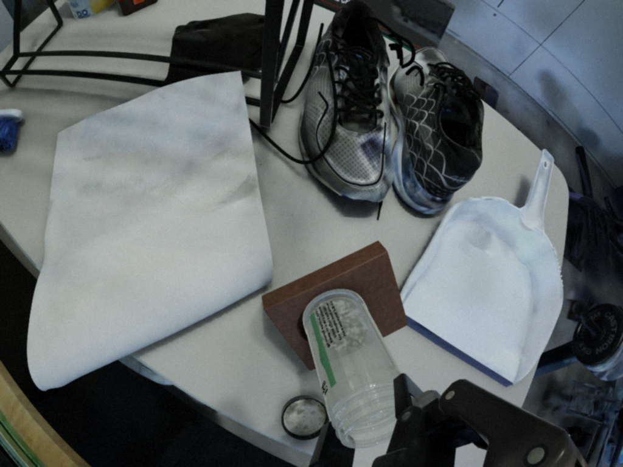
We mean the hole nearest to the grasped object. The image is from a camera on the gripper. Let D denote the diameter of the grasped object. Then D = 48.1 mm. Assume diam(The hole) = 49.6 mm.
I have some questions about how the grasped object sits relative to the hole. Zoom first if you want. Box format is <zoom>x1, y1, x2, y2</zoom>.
<zoom>200, 177, 490, 467</zoom>
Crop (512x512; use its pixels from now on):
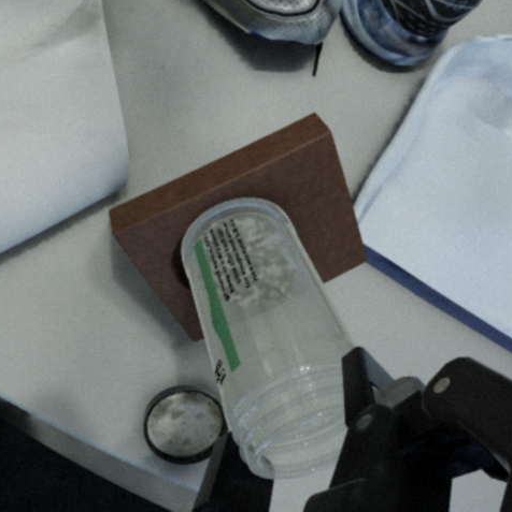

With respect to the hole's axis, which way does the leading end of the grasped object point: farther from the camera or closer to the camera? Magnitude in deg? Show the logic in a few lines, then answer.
If it were straight, the grasped object would be seen about 45° from end-on
It's seen about 43° from end-on
Its rear end leans 45 - 43 = 2° closer to the camera, so its leading end points farther from the camera
Answer: Farther, 2°

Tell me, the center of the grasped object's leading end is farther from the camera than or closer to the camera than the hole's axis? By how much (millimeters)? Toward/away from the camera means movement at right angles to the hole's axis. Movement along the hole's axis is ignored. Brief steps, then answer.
Leading end at [236, 241], hole at [227, 255]
Gap along the axis ≈ 2.0 mm
Pushed straight in, it lands at [235, 238]
Its miss has a component of 12.6 px closer to the camera
Scale that way ≈ 1.61 px/mm
Offset = 12.6 / 1.61 = 7.8 mm
Answer: Closer, 7.8 mm

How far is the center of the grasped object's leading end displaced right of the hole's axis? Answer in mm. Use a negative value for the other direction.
5.9

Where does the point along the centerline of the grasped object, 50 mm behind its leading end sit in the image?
[271, 329]

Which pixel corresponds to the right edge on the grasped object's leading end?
[289, 220]

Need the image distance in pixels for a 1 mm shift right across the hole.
2.3

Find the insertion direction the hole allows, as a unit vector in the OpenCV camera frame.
[-0.22, -0.44, 0.87]

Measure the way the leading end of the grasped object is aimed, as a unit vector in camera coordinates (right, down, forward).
[-0.19, -0.42, 0.89]

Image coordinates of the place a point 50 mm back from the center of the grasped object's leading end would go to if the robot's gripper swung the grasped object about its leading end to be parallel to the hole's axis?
[274, 331]

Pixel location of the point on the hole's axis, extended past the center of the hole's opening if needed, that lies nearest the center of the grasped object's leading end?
[228, 258]
